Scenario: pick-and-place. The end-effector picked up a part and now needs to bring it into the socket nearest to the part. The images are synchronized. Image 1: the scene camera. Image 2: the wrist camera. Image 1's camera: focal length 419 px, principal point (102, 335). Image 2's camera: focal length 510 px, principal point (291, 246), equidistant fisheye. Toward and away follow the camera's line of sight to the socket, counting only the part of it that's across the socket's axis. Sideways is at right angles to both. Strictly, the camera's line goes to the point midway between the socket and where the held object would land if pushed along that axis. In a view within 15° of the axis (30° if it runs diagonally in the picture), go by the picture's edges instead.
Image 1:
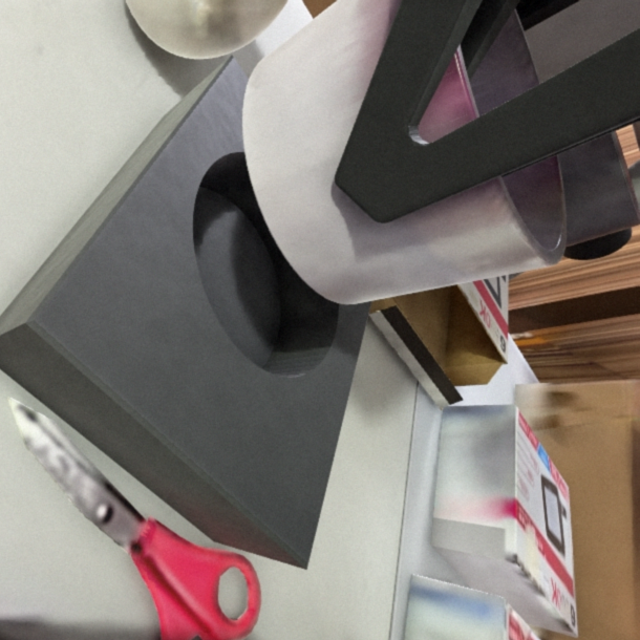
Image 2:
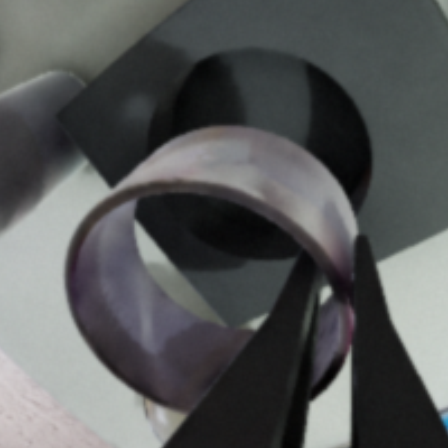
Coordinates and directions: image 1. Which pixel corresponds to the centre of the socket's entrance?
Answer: (276, 262)
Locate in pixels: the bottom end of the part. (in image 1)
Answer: (325, 179)
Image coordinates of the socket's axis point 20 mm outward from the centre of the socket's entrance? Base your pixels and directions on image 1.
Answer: (332, 241)
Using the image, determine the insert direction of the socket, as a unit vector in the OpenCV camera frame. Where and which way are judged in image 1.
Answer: [-0.55, 0.17, 0.82]
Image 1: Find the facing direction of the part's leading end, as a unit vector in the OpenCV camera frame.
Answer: [-0.55, 0.14, 0.82]
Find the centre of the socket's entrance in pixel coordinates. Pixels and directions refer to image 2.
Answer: (255, 162)
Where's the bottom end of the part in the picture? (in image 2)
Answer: (236, 241)
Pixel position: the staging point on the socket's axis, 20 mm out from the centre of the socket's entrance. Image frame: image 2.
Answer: (242, 186)
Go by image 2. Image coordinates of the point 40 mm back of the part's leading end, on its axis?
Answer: (203, 314)
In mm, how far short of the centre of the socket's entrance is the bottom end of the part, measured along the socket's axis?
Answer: 22.3 mm
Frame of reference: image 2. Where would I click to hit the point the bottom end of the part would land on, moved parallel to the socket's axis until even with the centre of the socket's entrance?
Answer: (250, 211)
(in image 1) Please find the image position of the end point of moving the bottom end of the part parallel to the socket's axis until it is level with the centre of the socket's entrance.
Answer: (263, 209)
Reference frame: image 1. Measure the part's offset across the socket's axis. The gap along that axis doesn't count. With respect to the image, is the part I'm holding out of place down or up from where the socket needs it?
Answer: up
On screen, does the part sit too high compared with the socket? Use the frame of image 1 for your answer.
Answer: Yes
